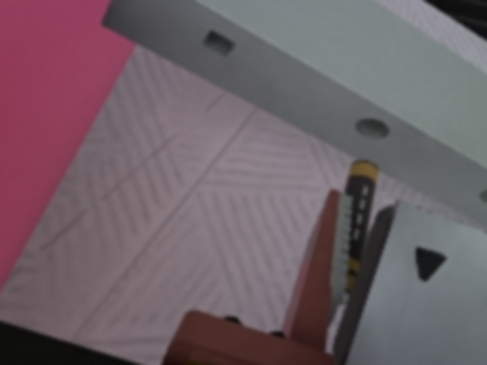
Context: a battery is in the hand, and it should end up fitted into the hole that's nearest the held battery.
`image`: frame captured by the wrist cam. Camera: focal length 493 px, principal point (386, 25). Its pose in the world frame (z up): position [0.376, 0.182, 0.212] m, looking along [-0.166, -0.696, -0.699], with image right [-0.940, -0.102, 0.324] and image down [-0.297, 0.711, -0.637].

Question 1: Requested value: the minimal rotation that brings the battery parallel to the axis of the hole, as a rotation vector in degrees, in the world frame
[-6, 0, 1]
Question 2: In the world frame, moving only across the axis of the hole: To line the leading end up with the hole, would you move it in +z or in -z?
-z
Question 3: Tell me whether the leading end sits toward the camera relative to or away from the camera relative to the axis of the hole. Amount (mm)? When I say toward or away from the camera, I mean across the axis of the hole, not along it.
Toward, 5.0 mm
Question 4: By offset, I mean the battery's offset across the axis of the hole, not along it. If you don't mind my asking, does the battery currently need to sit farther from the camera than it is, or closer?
farther
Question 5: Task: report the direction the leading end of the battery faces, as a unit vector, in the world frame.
[-0.09, -0.99, -0.11]
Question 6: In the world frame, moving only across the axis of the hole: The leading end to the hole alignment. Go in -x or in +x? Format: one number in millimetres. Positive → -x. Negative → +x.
0.6
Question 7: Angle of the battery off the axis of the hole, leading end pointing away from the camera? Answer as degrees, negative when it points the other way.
7
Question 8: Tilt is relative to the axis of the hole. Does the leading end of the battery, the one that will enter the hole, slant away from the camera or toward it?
away
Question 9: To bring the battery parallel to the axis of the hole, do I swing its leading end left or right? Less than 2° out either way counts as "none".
none
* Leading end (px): (364, 168)
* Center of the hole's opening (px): (372, 128)
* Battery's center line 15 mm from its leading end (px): (356, 206)
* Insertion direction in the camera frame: [0.16, -0.69, 0.70]
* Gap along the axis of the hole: 19.7 mm
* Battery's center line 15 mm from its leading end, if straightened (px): (355, 209)
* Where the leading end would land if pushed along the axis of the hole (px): (374, 122)
